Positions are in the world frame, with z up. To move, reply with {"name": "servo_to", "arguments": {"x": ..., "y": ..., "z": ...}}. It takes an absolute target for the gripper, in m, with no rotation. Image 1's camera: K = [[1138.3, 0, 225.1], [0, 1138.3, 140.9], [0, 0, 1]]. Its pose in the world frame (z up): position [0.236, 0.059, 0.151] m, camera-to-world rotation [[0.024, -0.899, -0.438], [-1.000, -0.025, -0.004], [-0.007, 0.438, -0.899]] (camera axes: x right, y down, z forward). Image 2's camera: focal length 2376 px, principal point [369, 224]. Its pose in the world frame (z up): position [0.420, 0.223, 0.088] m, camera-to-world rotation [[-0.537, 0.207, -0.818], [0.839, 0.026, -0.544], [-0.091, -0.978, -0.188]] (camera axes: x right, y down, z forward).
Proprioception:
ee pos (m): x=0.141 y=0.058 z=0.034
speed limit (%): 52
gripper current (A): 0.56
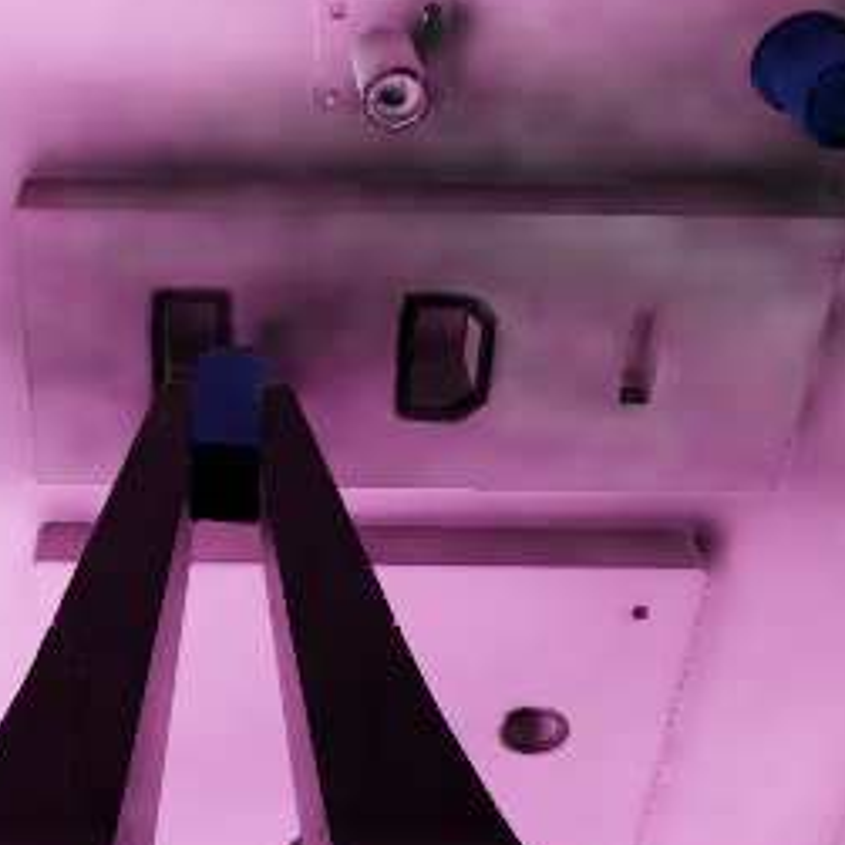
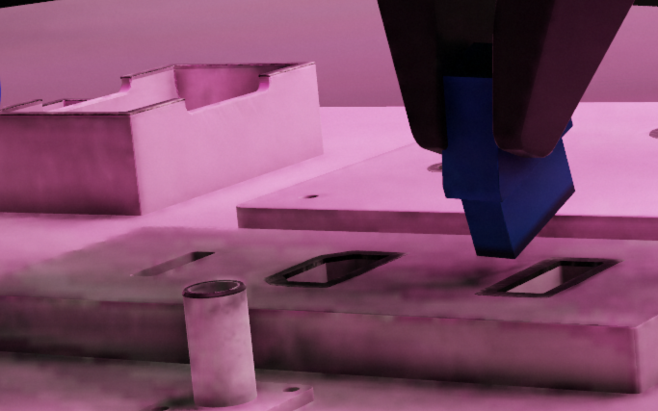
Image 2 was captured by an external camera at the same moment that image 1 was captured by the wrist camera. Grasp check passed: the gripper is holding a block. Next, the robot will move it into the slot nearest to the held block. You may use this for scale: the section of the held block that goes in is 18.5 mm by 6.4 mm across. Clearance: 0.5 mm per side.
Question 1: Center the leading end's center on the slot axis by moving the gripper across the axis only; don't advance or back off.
{"name": "servo_to", "arguments": {"x": 0.145, "y": 0.064, "z": 0.034}}
